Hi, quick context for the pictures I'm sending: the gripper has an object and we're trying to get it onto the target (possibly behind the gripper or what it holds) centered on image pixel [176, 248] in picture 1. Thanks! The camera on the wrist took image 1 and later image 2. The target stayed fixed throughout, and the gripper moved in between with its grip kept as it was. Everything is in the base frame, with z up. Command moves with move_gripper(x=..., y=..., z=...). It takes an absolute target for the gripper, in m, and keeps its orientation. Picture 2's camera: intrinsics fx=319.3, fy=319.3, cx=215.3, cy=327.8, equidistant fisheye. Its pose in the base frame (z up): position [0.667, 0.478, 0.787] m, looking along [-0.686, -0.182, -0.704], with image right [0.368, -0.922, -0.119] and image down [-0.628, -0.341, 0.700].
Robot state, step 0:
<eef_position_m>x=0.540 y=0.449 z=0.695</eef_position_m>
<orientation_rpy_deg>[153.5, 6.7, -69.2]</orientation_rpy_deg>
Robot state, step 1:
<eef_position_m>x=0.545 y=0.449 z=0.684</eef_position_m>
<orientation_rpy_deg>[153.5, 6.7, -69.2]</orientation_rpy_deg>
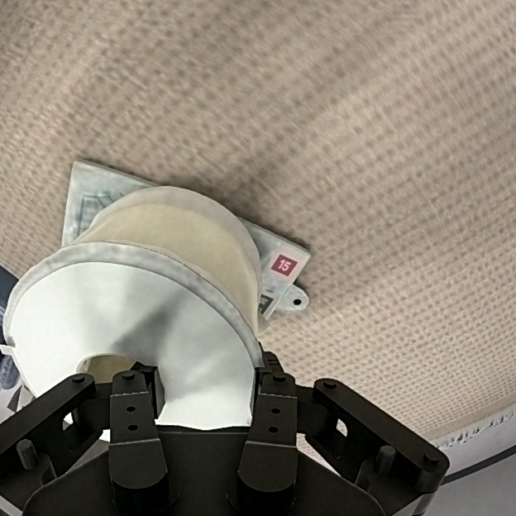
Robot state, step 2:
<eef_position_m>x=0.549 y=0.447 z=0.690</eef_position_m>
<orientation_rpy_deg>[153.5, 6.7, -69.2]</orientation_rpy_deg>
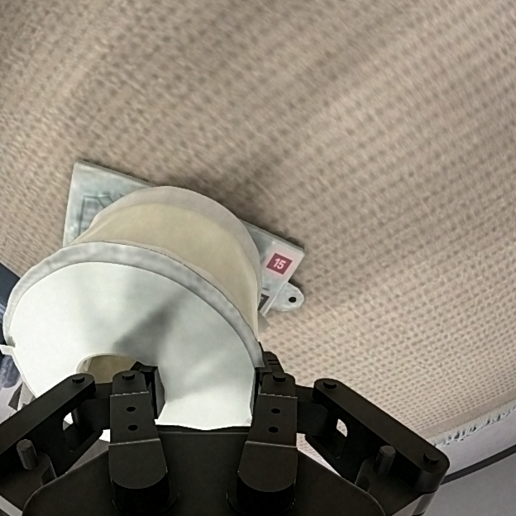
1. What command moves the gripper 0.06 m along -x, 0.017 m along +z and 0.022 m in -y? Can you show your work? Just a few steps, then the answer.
Now at x=0.549 y=0.447 z=0.690
Move by x=-0.060 y=-0.022 z=0.017
x: 0.549 - 0.060 = 0.489
y: 0.447 - 0.022 = 0.425
z: 0.690 + 0.017 = 0.707
=> move_gripper(x=0.489, y=0.425, z=0.707)
